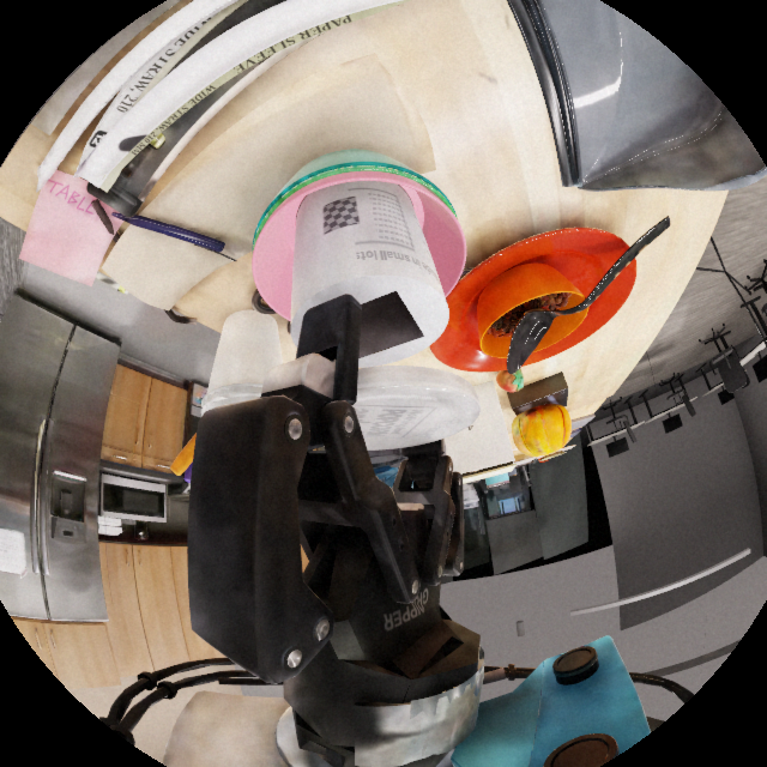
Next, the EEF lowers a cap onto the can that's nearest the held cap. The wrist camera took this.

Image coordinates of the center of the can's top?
x=371, y=331

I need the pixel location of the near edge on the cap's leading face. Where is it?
x=375, y=365

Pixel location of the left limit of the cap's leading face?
x=293, y=417

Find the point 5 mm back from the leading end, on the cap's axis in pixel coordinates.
x=383, y=422

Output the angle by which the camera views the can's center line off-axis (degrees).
56°

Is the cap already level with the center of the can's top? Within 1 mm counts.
no

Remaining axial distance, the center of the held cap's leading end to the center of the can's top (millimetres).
39 mm

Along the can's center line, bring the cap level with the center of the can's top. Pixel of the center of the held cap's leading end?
x=370, y=333

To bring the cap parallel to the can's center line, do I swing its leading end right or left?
left

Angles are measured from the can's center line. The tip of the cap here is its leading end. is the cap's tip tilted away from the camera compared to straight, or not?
yes

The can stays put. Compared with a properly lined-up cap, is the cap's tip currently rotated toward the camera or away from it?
The tip is rotated 2° away from the camera.

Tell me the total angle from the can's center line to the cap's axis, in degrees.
5°
